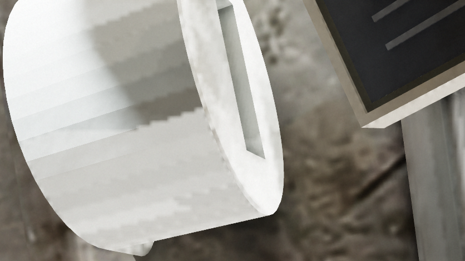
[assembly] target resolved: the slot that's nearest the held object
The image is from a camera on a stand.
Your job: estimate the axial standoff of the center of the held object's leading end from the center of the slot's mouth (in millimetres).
23.8 mm
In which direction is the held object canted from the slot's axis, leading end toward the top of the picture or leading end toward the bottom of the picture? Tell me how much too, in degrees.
down, 15°
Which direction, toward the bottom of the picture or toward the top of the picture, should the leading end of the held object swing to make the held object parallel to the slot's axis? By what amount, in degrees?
up, 15°
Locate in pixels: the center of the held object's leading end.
(337,52)
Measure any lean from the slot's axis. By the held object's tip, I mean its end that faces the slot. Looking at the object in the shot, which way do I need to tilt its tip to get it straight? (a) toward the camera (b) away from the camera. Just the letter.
a
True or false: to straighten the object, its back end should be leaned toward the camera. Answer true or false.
false
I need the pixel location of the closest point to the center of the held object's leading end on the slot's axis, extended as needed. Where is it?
(334,41)
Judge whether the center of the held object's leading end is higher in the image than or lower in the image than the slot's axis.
lower
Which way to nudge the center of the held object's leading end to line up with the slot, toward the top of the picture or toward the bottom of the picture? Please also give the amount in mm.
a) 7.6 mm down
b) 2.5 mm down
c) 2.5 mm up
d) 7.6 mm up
c
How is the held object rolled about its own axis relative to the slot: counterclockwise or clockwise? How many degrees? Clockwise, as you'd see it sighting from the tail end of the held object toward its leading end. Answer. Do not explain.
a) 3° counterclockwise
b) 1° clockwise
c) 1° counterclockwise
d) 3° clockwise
a
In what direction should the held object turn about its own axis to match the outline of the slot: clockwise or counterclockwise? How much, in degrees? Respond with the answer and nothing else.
clockwise, 3°
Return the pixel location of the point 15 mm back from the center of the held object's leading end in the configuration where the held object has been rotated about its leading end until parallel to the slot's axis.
(403,31)
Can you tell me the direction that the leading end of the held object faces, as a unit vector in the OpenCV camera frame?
[-0.70, 0.39, 0.60]
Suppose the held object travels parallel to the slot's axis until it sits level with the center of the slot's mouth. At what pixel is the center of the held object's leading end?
(242,81)
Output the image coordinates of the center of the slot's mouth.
(239,72)
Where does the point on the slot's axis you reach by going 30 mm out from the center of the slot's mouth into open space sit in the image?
(361,33)
